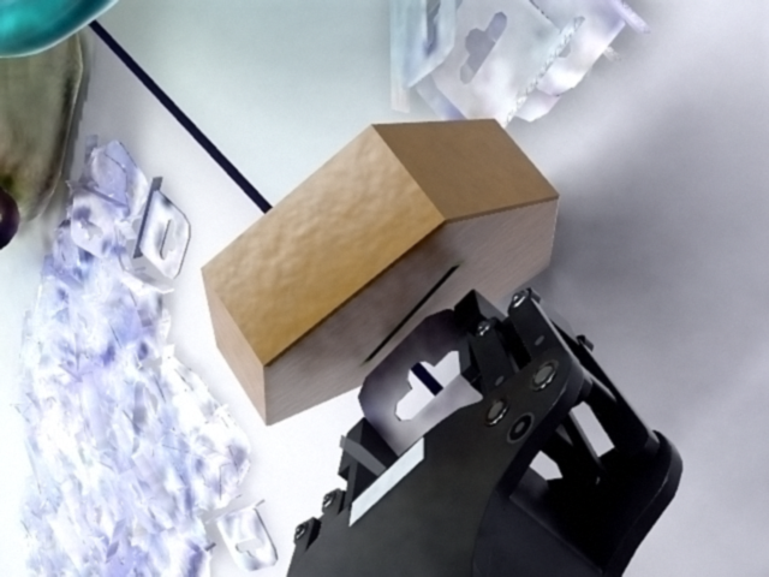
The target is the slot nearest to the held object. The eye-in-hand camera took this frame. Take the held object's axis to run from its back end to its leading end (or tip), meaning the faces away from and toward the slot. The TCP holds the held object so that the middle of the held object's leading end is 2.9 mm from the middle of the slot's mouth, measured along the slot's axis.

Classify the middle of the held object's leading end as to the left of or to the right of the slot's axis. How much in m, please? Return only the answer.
left, 0.007 m
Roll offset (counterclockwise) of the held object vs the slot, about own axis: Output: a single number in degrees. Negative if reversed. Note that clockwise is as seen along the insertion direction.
-20
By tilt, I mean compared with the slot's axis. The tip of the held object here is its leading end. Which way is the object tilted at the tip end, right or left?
Left
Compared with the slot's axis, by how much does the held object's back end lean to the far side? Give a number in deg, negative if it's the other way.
3
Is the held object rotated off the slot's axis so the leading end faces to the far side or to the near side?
near side
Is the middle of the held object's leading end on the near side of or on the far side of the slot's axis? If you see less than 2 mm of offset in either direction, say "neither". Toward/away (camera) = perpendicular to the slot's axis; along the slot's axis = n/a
far side
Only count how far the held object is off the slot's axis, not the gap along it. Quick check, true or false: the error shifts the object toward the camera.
False
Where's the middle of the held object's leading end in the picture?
[396, 347]
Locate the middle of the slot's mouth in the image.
[408, 316]
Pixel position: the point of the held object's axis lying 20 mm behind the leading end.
[446, 404]
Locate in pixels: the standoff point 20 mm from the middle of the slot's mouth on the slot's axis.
[454, 380]
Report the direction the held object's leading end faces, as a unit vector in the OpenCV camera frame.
[-0.65, -0.72, 0.23]
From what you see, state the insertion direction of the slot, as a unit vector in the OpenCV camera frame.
[-0.56, -0.78, 0.28]
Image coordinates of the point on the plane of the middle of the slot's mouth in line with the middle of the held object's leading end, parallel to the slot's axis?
[390, 338]
